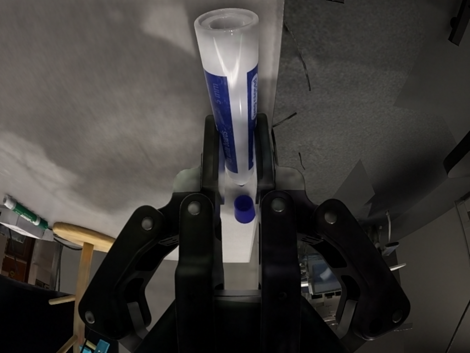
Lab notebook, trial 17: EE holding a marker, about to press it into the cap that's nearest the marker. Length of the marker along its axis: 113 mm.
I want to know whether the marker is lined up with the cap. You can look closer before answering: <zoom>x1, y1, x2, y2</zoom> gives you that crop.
<zoom>200, 140, 300, 240</zoom>
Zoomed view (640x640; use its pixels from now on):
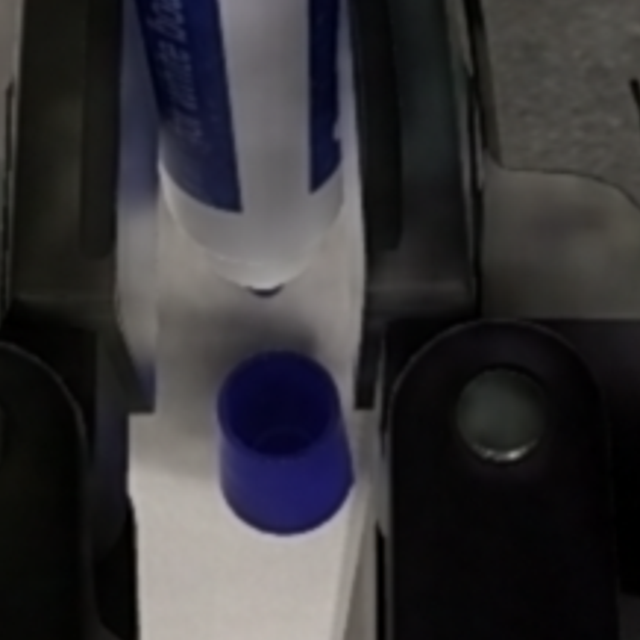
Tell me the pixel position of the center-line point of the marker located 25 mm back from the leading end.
(258, 179)
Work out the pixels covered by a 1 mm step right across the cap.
8.1
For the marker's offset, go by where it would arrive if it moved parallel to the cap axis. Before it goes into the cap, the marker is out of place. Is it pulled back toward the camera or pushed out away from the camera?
Pushed out
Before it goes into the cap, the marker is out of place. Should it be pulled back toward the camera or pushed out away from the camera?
Pulled back
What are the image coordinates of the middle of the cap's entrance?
(278, 404)
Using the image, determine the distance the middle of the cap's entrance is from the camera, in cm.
17.0 cm
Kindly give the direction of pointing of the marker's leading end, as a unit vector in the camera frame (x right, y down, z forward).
[0.06, 0.43, 0.90]
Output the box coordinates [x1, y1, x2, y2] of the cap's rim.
[224, 356, 332, 454]
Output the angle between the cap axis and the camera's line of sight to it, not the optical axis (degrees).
24.5
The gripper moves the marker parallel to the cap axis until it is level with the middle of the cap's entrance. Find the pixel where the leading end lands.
(277, 381)
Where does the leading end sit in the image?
(267, 286)
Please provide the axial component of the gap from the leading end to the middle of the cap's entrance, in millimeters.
24
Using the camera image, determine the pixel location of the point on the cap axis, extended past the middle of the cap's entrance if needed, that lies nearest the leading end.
(268, 312)
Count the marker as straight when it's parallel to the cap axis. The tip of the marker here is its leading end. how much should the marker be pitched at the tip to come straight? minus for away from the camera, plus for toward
+6.1°
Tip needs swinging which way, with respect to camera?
Toward the camera.
